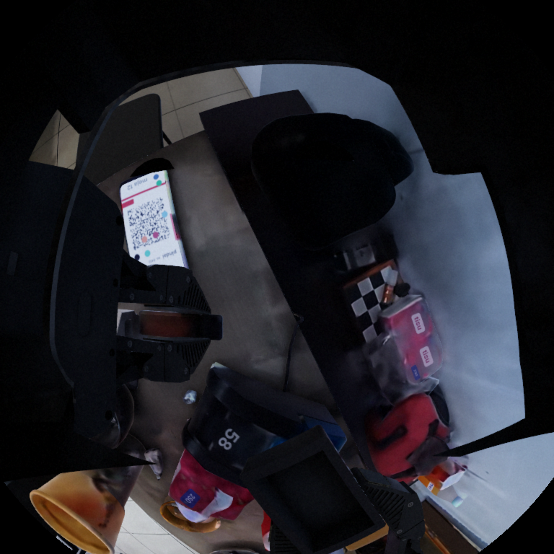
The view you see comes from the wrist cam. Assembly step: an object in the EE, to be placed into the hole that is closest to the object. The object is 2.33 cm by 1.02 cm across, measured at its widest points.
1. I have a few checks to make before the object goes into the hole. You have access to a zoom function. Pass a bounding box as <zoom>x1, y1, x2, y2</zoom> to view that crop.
<zoom>80, 240, 220, 380</zoom>
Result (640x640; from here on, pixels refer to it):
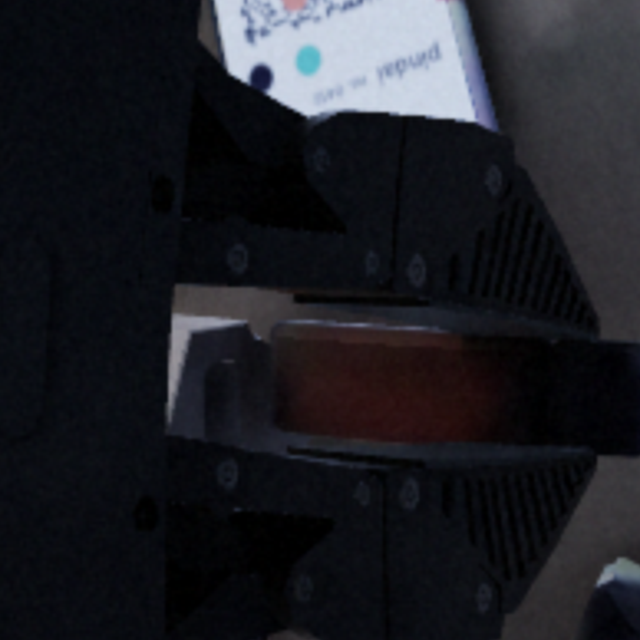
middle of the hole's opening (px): (223, 433)
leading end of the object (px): (276, 375)
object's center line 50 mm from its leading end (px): (495, 391)
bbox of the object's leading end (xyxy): [265, 321, 286, 429]
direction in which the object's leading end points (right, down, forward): [-1.00, -0.02, -0.07]

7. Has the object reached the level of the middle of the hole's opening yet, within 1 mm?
no
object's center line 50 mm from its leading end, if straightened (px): (498, 393)
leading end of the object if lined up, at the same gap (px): (242, 435)
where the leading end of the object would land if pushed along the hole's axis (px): (257, 373)

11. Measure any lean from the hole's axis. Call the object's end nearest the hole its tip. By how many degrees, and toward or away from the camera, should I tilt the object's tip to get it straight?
3 degrees, toward the camera.

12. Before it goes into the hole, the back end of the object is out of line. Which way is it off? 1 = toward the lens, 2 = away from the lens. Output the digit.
1

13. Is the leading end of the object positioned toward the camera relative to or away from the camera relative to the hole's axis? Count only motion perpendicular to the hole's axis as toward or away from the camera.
away

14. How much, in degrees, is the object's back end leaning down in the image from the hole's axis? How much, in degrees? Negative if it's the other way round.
0

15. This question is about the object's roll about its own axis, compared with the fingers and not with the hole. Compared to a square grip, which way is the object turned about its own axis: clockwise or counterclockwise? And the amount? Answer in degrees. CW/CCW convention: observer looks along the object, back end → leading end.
counterclockwise, 8 degrees

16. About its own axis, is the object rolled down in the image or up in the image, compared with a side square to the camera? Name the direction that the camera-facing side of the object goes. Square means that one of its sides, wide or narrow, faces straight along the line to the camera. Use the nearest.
down
